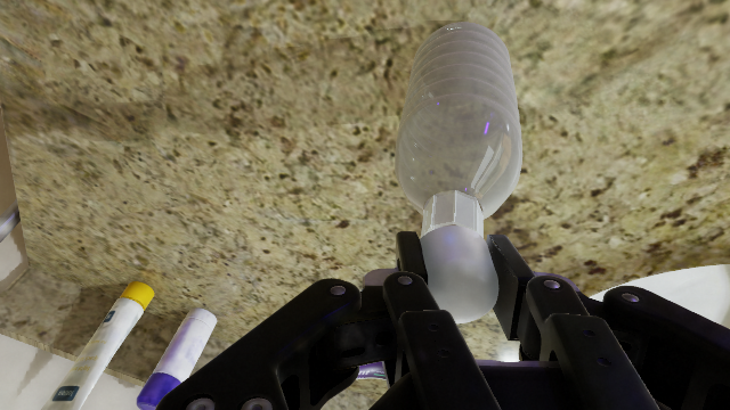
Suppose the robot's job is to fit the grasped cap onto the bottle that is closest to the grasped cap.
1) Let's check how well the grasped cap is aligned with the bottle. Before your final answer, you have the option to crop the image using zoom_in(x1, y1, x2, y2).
zoom_in(360, 190, 490, 320)
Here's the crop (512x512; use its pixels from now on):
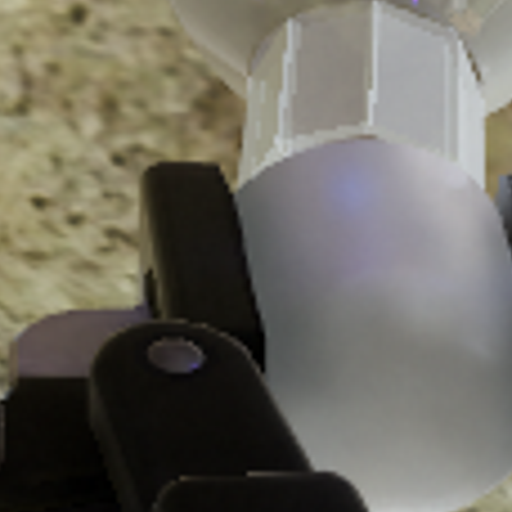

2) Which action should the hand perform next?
Swing the grasped cap's back end 10.6 degrees left and 8.6 degrees farther from the camera, pivoting on its leading end. Shift the grasped cap 1.9 mm closer to the camera. Then push it straight on.

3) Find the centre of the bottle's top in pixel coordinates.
[358, 213]

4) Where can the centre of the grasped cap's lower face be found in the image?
[352, 263]

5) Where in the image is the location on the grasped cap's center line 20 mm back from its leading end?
[387, 410]

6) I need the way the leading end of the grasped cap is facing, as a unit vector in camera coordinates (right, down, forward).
[0.01, -0.52, 0.85]

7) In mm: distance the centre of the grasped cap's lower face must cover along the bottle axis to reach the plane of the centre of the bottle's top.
4.8 mm

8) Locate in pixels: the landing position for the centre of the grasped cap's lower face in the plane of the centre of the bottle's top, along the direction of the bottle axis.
[354, 226]

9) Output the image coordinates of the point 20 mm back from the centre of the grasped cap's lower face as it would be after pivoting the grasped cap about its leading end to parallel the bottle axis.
[341, 433]

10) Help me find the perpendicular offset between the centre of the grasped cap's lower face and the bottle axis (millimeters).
1.9 mm
